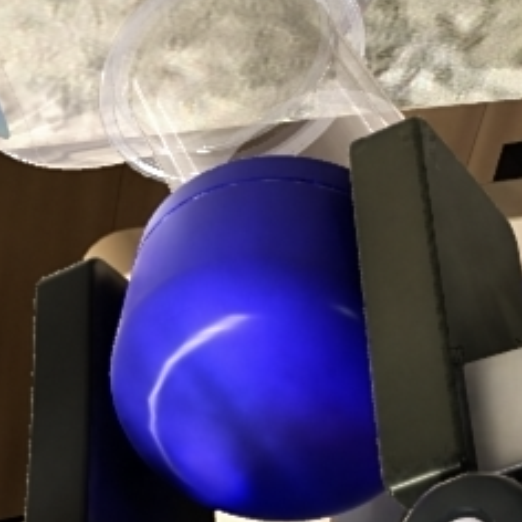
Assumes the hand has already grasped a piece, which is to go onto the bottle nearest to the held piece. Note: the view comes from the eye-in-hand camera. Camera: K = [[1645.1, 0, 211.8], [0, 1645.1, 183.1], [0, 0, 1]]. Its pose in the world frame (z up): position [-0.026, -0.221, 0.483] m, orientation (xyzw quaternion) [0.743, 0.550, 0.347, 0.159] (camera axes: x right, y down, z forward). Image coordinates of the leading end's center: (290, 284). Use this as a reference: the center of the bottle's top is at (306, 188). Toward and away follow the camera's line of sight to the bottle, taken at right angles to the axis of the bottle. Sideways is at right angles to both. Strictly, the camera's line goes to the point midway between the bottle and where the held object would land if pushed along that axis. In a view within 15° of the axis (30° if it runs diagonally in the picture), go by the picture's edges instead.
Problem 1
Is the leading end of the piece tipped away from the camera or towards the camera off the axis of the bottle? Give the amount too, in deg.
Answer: 19° away
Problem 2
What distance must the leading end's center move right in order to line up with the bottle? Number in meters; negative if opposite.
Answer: 0.006
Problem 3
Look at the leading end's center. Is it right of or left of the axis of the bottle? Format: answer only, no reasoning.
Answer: left
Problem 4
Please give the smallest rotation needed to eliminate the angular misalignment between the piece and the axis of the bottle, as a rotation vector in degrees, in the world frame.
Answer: [-26, 12, 0]
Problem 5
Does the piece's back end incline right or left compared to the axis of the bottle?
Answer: left
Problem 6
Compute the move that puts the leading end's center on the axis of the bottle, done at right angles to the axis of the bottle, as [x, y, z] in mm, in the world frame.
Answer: [1.2, 6.9, 0.0]
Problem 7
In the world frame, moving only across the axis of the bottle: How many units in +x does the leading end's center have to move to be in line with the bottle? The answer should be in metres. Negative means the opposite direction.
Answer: 0.001
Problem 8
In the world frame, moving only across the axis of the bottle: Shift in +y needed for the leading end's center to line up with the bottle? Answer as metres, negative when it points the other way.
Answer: 0.007
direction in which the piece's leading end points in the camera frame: [0.14, -0.55, 0.82]
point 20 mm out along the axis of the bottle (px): (385, 316)
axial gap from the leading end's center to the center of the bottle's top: 0.013 m
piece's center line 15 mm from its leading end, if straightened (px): (351, 392)
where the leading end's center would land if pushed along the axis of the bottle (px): (243, 203)
